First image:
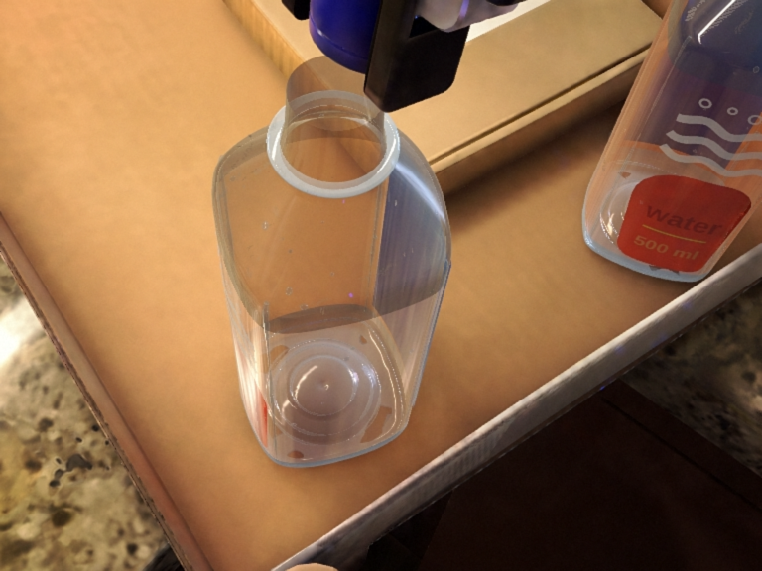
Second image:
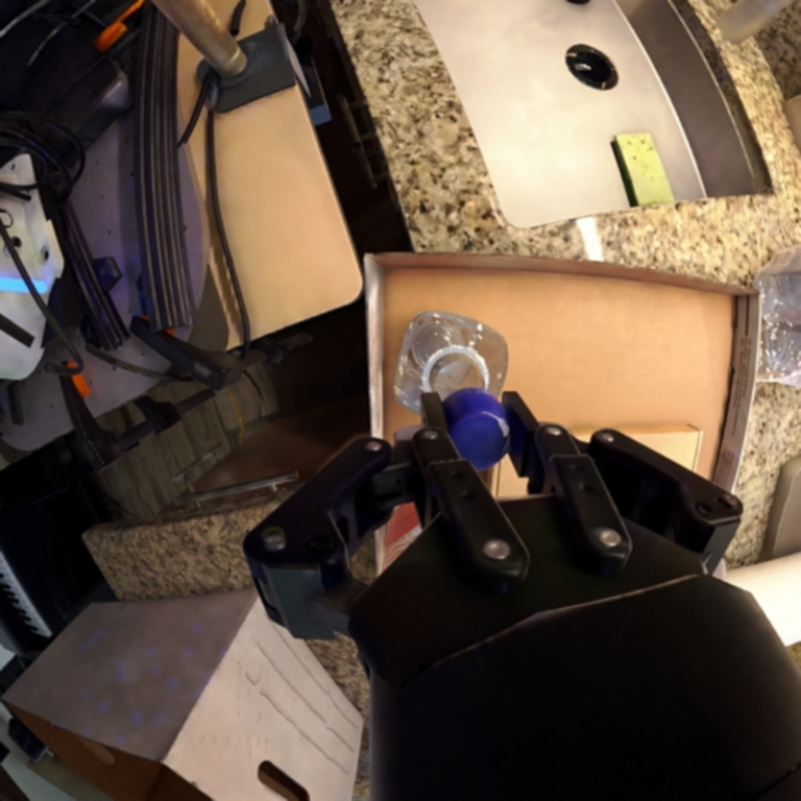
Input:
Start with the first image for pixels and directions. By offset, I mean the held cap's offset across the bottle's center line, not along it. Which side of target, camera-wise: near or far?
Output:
Far.

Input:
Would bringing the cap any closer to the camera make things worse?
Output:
No

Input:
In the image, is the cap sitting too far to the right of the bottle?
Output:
Yes

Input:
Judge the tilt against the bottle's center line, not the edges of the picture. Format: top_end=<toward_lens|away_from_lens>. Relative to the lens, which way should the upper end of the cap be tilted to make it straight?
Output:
top_end=toward_lens

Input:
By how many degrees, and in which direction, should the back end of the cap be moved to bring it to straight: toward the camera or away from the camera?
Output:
12°, toward the camera

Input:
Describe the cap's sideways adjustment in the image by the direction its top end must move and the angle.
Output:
Left, 8°

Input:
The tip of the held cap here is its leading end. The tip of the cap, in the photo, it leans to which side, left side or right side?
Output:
left

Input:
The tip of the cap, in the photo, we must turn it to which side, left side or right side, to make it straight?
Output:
right
